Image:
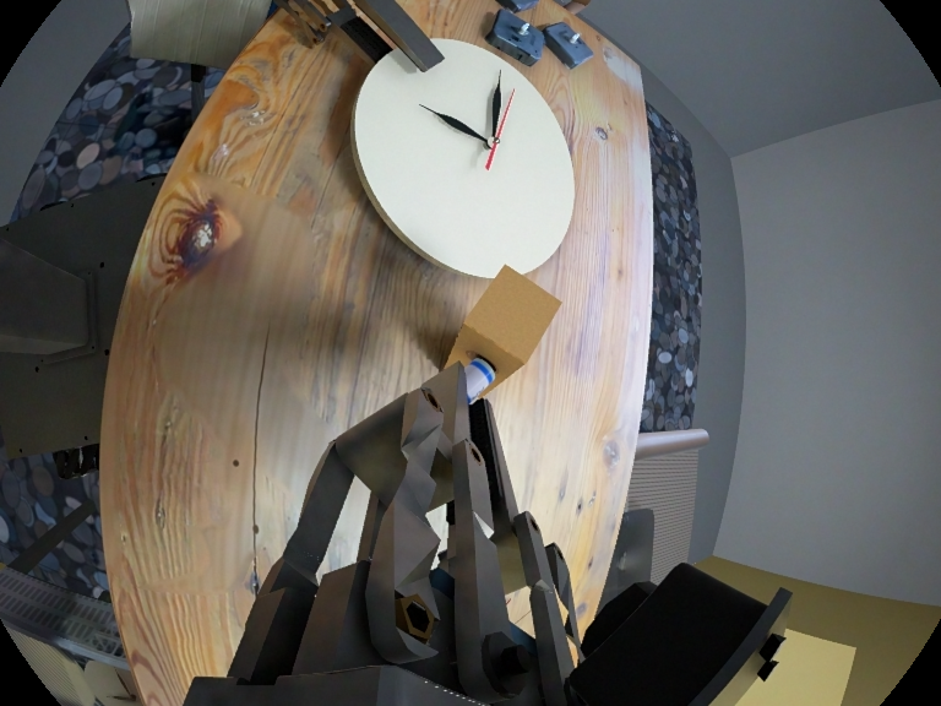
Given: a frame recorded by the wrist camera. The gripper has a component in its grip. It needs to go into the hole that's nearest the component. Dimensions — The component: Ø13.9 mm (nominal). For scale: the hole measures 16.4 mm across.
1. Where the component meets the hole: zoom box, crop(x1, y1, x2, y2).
crop(410, 280, 540, 410)
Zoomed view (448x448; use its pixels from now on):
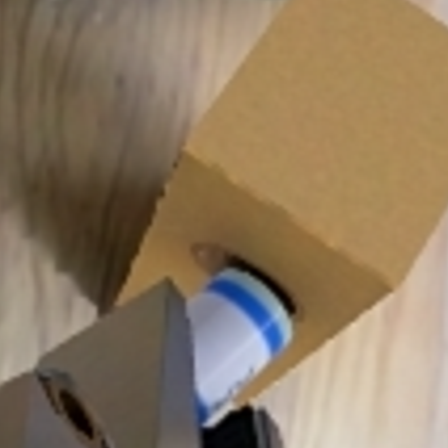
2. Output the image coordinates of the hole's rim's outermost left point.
(200, 252)
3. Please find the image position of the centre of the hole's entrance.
(247, 283)
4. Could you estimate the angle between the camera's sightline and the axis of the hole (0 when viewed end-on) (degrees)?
72°
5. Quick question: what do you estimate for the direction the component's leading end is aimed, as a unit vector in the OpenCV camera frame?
[0.67, -0.62, 0.41]
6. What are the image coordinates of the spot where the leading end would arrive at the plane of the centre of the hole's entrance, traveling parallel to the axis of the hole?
(267, 288)
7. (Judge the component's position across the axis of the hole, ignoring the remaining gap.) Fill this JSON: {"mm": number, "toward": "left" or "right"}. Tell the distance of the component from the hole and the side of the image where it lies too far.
{"mm": 3, "toward": "right"}
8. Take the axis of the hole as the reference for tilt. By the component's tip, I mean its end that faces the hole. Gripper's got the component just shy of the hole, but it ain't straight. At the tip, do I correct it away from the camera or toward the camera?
Toward
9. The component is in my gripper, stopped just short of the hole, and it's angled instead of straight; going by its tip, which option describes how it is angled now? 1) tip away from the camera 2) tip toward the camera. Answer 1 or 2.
1
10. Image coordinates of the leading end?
(257, 304)
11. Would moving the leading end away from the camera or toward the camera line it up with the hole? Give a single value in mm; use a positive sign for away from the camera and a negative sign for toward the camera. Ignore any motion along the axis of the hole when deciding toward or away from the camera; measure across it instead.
3
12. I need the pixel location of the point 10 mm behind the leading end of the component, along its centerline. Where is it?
(210, 349)
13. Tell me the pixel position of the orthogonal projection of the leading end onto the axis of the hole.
(237, 298)
